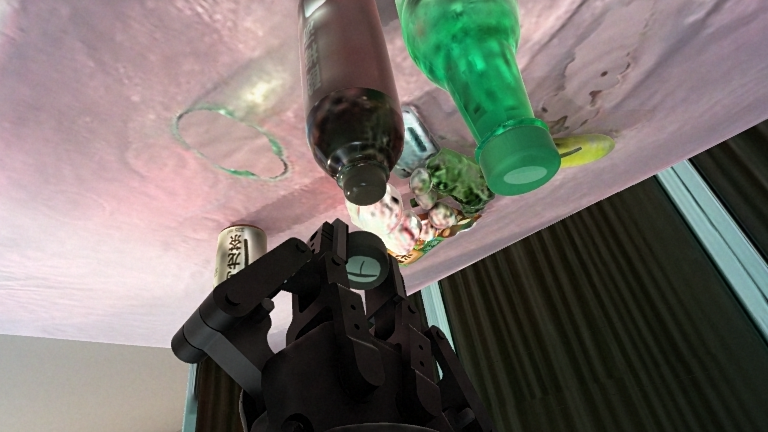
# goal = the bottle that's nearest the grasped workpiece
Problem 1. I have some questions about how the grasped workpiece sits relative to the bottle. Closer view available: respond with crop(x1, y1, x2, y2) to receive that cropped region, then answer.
crop(280, 130, 450, 300)
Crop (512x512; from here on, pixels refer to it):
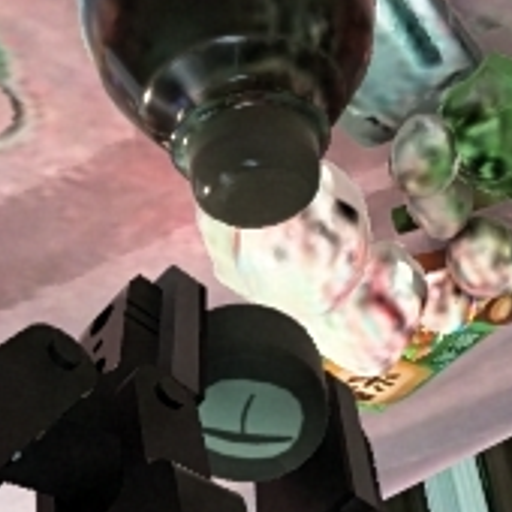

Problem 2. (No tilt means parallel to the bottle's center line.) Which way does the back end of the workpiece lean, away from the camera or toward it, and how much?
Toward the camera, 27 degrees.

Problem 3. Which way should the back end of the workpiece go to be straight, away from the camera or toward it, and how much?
Away from the camera, 27 degrees.

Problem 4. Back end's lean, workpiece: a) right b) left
b

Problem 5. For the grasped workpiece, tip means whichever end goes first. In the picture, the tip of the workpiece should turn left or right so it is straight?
left

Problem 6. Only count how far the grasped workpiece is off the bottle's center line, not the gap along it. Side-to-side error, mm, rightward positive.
-8 mm

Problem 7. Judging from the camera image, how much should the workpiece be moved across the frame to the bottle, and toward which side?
8 mm toward the right

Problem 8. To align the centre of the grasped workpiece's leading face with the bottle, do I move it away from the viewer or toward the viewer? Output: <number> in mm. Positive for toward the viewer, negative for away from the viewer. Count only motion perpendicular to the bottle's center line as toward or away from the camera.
+1
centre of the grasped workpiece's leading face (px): (243, 368)
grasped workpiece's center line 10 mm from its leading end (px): (244, 401)
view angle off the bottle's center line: 54°
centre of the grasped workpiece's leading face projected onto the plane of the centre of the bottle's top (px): (221, 211)
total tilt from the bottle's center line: 27°
